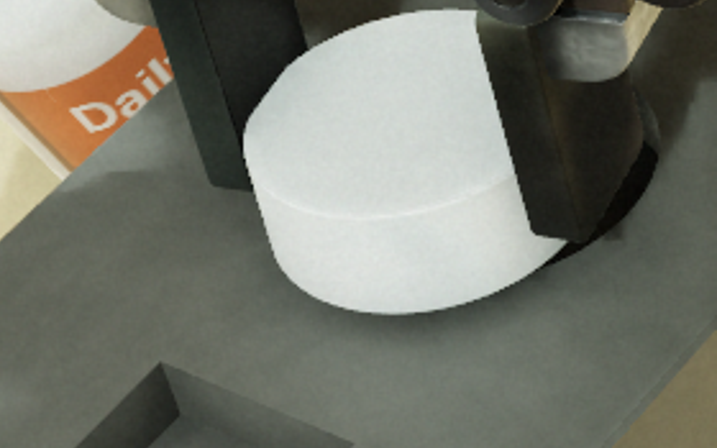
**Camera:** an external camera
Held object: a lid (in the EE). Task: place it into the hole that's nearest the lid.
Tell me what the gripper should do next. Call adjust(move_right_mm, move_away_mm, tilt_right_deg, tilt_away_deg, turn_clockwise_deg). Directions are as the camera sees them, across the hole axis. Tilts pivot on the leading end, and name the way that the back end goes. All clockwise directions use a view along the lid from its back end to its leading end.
adjust(8.4, 7.1, 0, -2, 0)
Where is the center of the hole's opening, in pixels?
[484, 165]
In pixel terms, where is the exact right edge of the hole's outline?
[655, 117]
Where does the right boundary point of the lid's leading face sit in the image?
[590, 161]
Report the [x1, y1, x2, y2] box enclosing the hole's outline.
[314, 53, 659, 284]
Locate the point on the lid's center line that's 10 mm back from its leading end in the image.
[414, 147]
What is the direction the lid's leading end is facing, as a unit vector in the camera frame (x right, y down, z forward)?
[0.28, 0.76, 0.58]
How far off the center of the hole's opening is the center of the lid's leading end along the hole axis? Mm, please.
1.6 mm
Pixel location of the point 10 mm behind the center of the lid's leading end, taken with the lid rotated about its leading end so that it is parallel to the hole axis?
[414, 149]
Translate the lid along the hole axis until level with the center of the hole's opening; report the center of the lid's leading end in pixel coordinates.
[433, 213]
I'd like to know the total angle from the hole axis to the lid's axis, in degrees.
2
